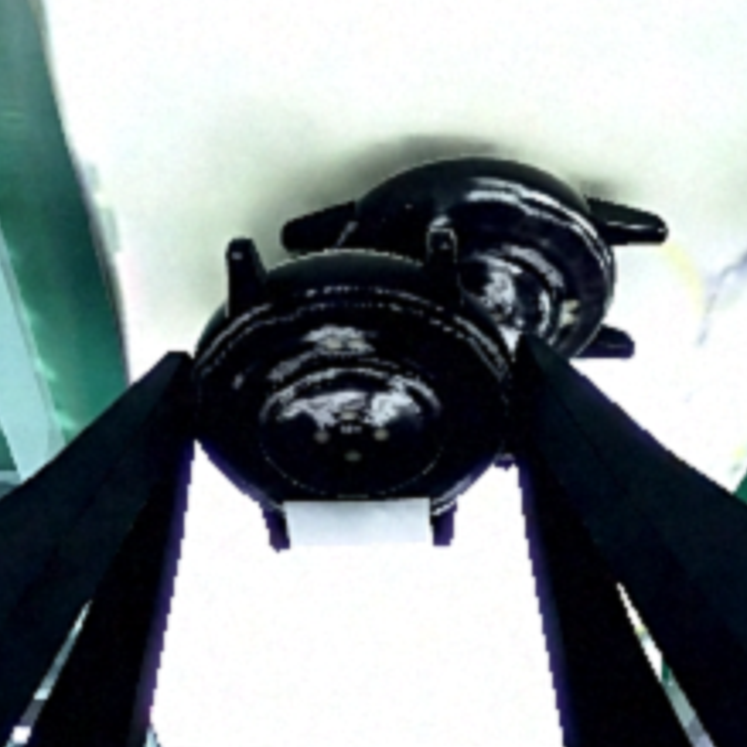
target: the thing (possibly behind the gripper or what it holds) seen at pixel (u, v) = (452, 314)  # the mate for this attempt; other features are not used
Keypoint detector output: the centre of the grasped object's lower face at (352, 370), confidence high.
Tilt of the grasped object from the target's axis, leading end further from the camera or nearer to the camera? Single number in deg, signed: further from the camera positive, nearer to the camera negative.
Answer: 7
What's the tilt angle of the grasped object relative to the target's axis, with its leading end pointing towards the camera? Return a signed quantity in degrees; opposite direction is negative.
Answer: -7
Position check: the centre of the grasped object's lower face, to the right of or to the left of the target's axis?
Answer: Left
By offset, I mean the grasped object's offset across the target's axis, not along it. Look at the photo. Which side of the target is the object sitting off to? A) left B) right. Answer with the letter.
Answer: A
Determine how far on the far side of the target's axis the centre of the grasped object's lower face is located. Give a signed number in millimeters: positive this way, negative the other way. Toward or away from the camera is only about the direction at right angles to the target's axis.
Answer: 3.4
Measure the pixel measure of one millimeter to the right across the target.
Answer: 6.8
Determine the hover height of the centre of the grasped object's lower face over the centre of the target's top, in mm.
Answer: 6.3 mm
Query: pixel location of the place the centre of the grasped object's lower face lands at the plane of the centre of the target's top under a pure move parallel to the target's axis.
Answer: (351, 337)
